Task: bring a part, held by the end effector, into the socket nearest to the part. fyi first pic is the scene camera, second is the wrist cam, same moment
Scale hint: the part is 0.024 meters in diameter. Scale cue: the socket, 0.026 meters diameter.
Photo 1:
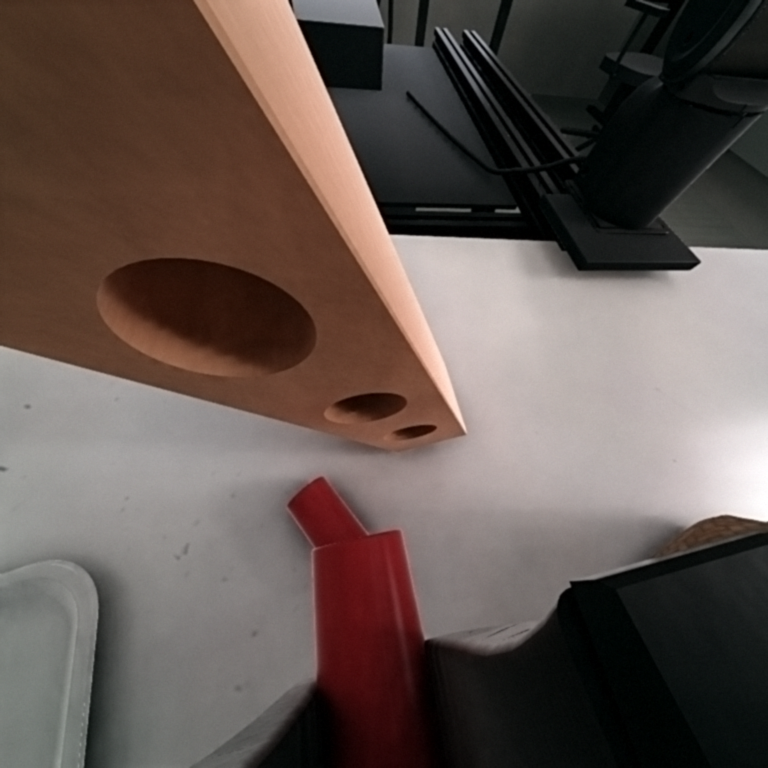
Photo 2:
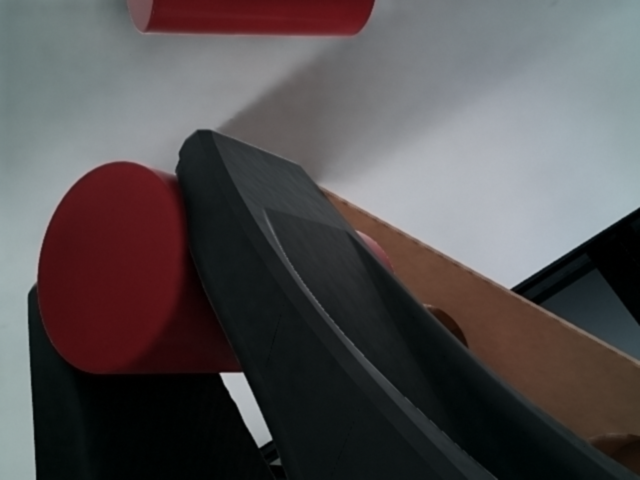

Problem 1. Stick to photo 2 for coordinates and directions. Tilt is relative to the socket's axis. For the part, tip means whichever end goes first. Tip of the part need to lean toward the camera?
Yes

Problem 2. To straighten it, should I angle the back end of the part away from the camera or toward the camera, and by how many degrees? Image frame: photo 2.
Away from the camera, 4 degrees

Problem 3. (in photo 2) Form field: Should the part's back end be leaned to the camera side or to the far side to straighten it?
The back end should be leaned 4° to the far side.

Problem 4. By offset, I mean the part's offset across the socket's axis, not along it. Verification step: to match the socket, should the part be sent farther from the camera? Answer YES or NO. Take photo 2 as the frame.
YES

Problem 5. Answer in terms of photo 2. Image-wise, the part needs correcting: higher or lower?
Lower

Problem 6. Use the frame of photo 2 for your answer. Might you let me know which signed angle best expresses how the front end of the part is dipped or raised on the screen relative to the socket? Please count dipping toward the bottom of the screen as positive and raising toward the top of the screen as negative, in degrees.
-5°

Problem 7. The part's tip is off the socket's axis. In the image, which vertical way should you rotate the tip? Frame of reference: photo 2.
Down

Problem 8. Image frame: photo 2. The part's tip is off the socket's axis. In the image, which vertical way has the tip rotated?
Up
